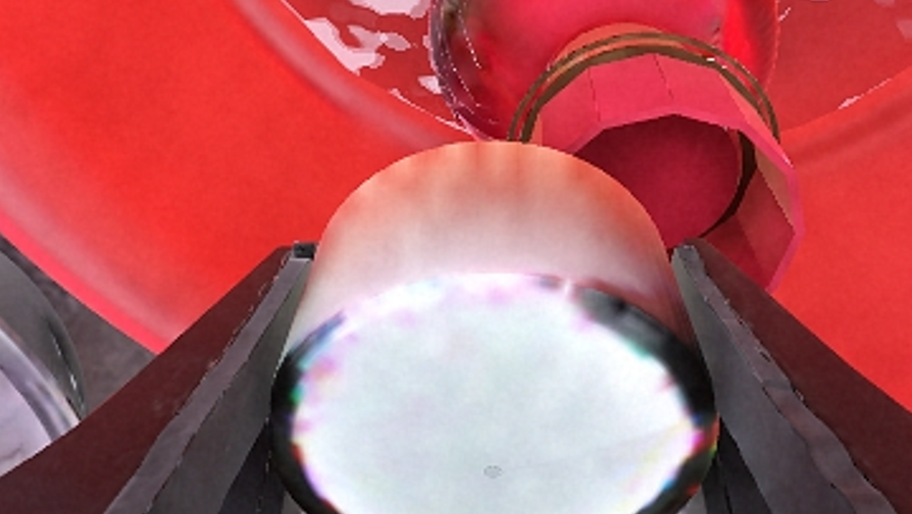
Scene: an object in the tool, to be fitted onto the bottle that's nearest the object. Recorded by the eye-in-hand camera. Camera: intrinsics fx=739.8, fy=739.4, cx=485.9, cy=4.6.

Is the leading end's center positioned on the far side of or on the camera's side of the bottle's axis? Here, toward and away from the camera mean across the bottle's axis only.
Camera's side
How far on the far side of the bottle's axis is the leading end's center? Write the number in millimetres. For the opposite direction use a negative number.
-4.0
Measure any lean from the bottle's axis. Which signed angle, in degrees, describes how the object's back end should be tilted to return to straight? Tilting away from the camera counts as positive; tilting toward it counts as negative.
-5°
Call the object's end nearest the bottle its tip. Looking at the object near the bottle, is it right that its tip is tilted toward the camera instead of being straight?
Yes
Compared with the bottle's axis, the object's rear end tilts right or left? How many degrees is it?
Right, 1°
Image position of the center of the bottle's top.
(664, 230)
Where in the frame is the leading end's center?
(490, 285)
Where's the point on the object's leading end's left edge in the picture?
(320, 305)
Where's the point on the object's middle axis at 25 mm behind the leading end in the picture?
(491, 474)
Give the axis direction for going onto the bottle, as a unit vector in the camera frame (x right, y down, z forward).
[0.03, -0.33, 0.94]
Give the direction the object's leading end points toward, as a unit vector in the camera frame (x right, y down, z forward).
[0.00, -0.40, 0.92]
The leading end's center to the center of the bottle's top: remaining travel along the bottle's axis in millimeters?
12.5 mm
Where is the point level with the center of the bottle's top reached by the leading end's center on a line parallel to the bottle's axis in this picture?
(493, 225)
